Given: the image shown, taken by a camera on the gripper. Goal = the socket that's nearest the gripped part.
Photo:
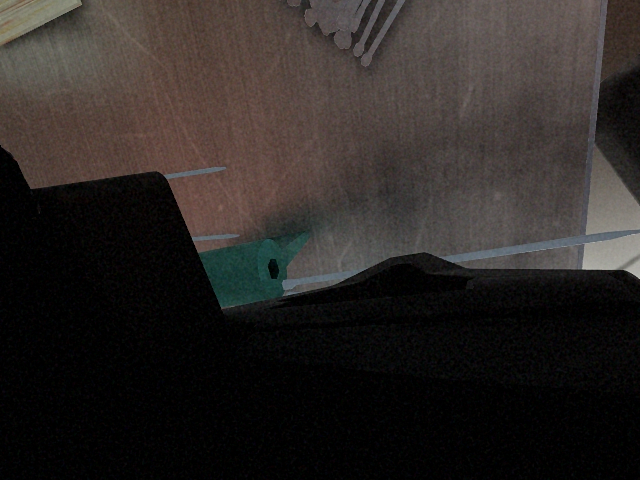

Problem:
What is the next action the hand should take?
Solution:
Swing the gripped part's rear end 6 deg away from the viewer, pivoting on its leading end. Move the gripped part 0.0075 m toward the top of the picture. Then push it straight in.
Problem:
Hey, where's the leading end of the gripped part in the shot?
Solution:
(282, 285)
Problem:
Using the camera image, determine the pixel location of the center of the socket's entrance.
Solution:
(273, 268)
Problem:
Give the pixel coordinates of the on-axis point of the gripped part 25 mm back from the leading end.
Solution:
(336, 277)
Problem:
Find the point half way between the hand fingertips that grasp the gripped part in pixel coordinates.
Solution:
(409, 264)
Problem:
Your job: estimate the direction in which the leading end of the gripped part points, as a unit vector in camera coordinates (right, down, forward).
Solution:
[-0.90, 0.18, 0.40]
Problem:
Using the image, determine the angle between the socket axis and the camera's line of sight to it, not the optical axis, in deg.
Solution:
63
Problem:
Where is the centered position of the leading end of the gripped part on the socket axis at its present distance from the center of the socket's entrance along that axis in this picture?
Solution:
(280, 267)
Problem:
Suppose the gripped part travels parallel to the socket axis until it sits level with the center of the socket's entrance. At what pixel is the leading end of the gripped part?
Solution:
(275, 286)
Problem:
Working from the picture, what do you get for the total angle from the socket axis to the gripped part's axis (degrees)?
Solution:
6
